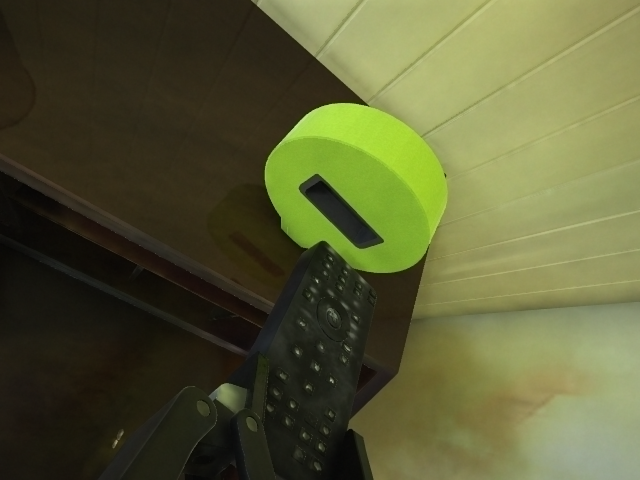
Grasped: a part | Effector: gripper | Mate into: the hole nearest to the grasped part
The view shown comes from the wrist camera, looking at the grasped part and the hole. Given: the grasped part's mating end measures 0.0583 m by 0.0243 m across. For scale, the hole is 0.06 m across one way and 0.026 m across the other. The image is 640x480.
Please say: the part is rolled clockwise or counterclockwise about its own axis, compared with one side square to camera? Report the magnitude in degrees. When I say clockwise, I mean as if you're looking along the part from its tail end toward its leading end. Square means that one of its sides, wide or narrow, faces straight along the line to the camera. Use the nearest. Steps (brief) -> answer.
Across its leading end, its midline runs from [313, 246] to [365, 297]
Square to the camera, that would run from [304, 258] to [376, 285]
So it's rolled about 31° clockwise
So: clockwise, 31 deg

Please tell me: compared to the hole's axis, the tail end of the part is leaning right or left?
right

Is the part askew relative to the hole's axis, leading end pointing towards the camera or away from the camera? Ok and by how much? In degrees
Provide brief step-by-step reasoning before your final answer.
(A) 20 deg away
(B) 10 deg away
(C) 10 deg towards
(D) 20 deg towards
If it were straight, the part would be seen about 62° from end-on
It's seen about 42° from end-on
Its tail end leans 62 - 42 = 20° towards the camera, so its leading end points away from the camera
So: A

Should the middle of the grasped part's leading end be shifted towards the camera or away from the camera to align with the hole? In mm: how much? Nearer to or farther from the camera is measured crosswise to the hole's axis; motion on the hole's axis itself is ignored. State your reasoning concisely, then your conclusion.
Leading end at [340, 272], hole at [340, 214]
Gap along the axis ≈ 36.7 mm
Pushed straight in, it lands at [361, 235]
Its miss has a component of 6.2 px away from the camera
Scale that way ≈ 0.78 px/mm
Offset = 6.2 / 0.78 = 7.9 mm
So: towards, 7.9 mm
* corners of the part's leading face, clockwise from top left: [302, 253], [324, 238], [376, 291], [353, 302]
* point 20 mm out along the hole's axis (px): [327, 233]
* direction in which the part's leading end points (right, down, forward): [0.28, -0.57, 0.78]
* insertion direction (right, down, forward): [0.48, -0.71, 0.51]
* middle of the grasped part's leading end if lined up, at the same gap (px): [316, 250]
